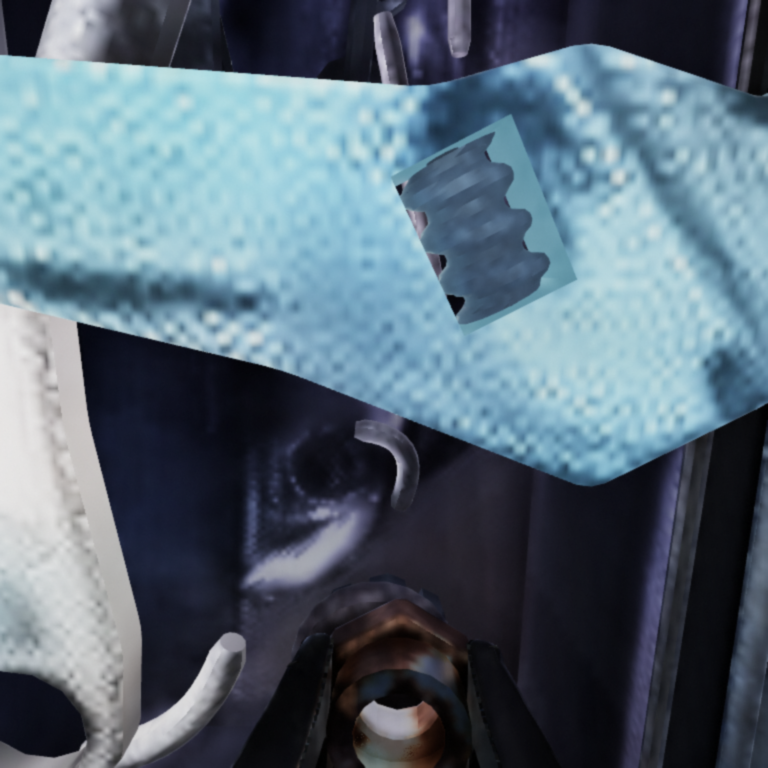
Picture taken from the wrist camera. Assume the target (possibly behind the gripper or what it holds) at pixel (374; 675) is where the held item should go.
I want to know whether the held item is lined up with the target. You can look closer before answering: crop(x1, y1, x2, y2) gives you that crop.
crop(170, 358, 580, 768)
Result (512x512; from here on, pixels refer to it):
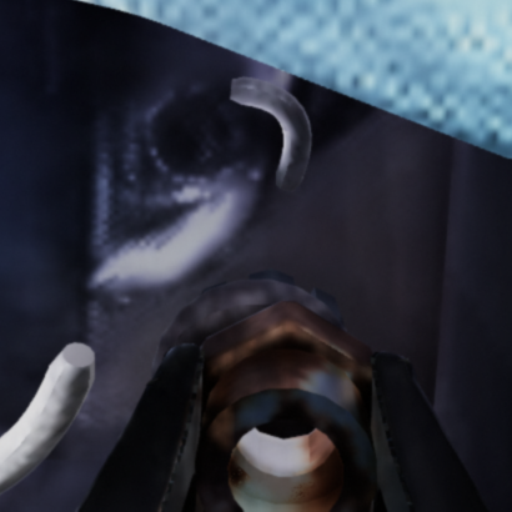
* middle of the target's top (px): [255, 396]
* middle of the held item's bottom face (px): [285, 389]
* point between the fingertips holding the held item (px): [286, 380]
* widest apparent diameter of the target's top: 200 px
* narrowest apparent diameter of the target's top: 170 px
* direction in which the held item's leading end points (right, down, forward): [0.03, -0.09, 1.00]
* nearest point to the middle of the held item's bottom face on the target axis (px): [255, 411]
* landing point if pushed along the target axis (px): [284, 374]
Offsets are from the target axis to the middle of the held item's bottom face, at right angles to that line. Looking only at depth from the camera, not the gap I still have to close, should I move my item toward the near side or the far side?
Toward the far side.
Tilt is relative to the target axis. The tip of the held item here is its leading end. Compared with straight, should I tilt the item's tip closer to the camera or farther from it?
Closer to the camera.
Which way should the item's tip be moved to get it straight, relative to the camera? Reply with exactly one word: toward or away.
toward
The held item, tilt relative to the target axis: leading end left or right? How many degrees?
right, 3°
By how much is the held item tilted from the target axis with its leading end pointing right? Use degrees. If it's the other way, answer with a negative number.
3
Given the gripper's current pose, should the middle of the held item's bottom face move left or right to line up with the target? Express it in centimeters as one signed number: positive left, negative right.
0.45
